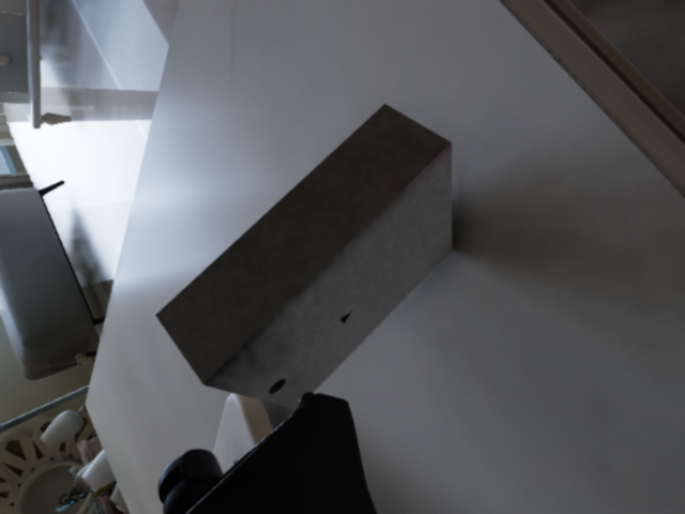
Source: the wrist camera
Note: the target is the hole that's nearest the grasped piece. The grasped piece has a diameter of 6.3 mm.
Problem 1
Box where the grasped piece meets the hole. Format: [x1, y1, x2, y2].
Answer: [240, 320, 350, 430]
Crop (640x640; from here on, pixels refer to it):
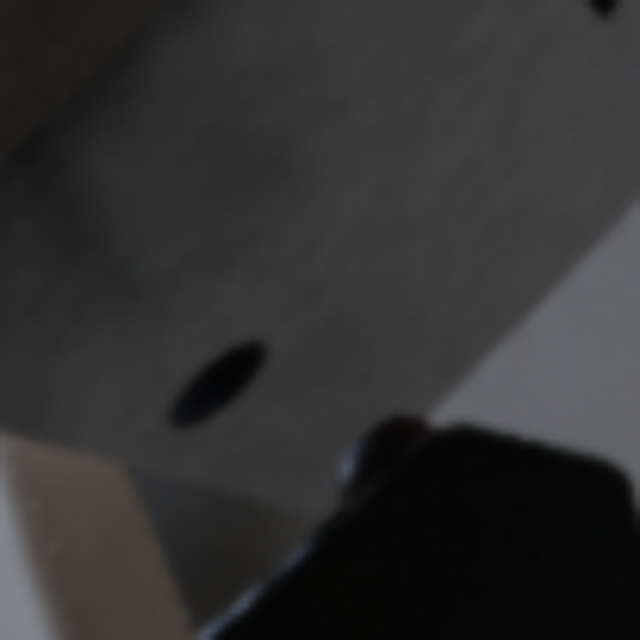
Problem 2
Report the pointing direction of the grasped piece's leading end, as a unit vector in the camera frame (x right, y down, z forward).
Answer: [-0.68, -0.64, 0.34]
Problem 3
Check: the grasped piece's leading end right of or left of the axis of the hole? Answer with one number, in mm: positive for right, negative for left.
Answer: 4.5
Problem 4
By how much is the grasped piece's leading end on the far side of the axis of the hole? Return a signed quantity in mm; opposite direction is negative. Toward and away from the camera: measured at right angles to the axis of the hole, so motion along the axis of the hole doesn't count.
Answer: -2.4
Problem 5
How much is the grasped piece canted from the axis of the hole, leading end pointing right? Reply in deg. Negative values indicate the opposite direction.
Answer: -1
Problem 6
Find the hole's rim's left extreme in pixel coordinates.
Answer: (171, 426)
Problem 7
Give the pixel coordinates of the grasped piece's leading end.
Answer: (367, 441)
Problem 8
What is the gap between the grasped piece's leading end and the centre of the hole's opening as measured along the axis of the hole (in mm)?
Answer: 9.5 mm
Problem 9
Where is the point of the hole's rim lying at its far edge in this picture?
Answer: (231, 401)
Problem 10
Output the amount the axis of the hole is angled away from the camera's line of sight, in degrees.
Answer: 69 deg
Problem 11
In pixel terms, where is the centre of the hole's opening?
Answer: (218, 385)
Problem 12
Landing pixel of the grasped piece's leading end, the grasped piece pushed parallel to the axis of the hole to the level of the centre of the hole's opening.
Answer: (267, 321)
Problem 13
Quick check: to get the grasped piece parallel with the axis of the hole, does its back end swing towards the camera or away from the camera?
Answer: towards
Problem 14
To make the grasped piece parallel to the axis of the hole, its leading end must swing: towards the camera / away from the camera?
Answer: away
